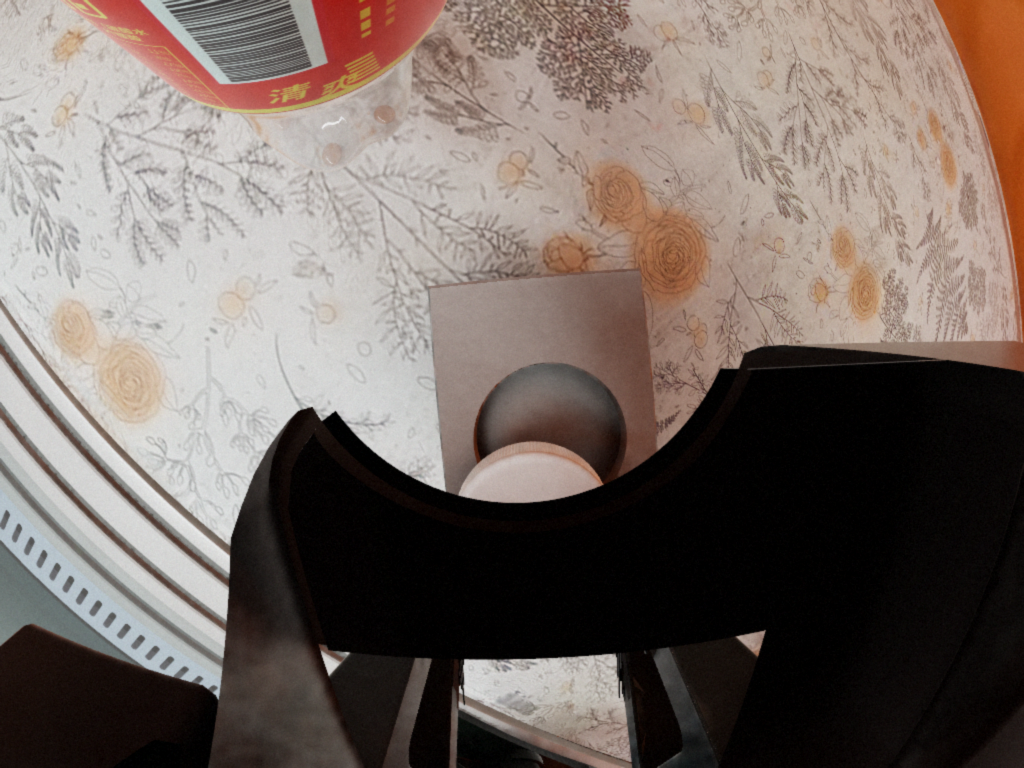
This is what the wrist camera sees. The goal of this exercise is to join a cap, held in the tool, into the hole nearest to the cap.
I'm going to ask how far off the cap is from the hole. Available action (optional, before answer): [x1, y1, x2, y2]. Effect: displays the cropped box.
[350, 230, 850, 730]
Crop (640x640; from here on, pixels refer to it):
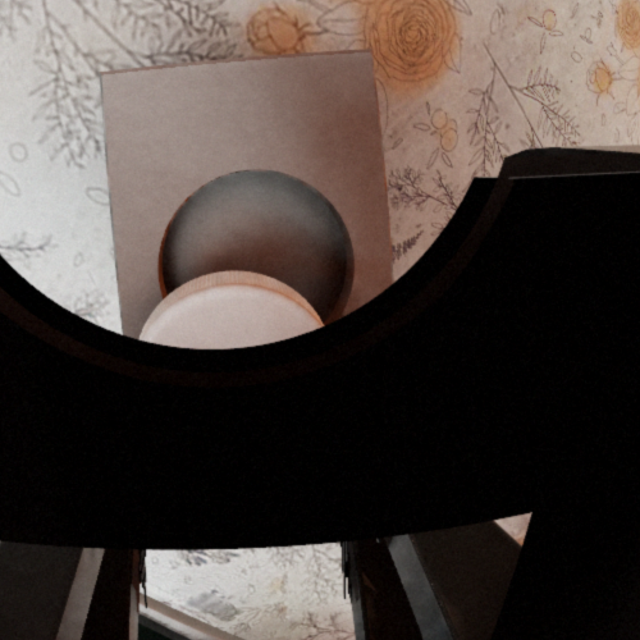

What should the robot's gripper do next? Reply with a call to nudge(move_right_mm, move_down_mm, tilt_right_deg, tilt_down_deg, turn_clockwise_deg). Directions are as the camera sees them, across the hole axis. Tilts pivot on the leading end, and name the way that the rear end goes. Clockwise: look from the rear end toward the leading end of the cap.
nudge(4.9, -18.9, 0, 0, 0)

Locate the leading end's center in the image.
(233, 367)

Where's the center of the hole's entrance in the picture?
(257, 268)

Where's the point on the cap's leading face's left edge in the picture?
(135, 366)

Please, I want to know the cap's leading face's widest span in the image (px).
196 px

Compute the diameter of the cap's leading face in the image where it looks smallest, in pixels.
185 px

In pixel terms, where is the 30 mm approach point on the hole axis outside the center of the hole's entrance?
(266, 289)

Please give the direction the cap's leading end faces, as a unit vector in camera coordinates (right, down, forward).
[0.02, -0.01, 1.00]

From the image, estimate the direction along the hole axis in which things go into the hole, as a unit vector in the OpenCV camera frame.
[0.03, 0.00, 1.00]

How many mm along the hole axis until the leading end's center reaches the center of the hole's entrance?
Unclear from nearly end-on: about 6 to 20 mm. A look from the side would settle it.

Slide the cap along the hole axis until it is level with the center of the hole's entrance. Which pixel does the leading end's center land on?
(233, 355)
